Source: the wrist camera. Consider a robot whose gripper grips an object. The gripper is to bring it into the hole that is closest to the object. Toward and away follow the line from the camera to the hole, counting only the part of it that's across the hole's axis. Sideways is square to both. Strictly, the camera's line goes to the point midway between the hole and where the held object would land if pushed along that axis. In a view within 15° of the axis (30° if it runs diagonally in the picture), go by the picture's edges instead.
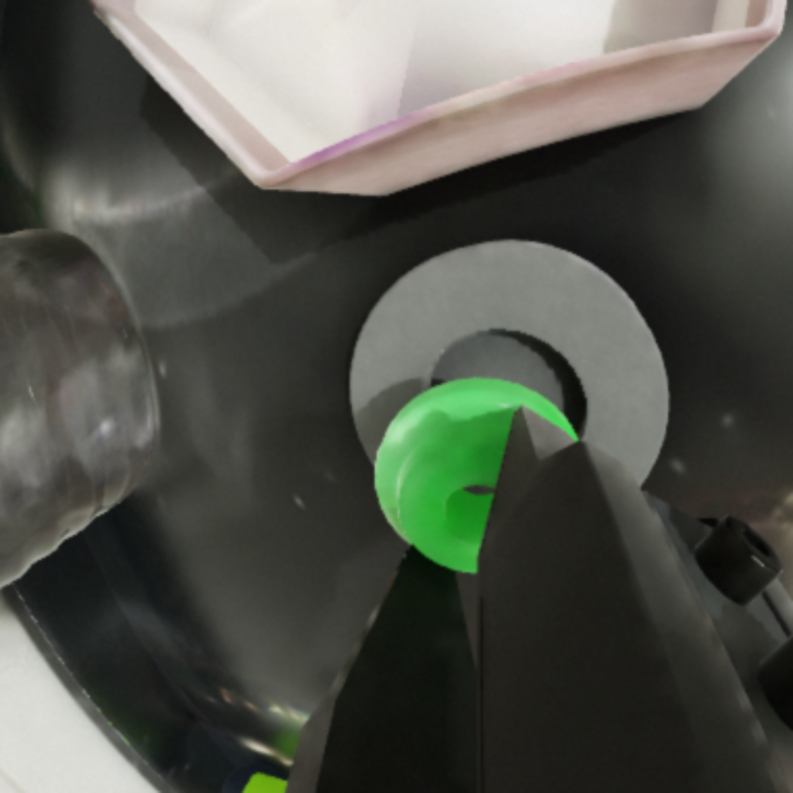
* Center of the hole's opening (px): (501, 412)
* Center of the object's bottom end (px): (480, 469)
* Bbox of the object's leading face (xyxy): [382, 375, 581, 546]
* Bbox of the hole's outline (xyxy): [419, 329, 587, 486]
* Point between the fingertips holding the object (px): (472, 482)
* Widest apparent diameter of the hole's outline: 169 px
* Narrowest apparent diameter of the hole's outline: 154 px
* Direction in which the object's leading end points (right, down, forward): [0.02, -0.25, 0.97]
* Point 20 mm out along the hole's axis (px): (481, 457)
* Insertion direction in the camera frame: [0.19, -0.22, 0.96]
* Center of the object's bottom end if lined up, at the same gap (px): (478, 465)
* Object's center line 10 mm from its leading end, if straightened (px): (467, 502)
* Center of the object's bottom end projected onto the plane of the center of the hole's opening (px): (503, 416)
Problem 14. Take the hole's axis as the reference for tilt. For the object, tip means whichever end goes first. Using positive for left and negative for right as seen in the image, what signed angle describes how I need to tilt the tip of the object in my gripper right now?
-9.9°
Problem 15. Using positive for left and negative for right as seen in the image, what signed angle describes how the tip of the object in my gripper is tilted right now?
9.9°
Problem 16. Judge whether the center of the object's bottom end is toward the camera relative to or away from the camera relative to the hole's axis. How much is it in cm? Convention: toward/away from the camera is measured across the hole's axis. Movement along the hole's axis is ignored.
Away, 0.06 cm
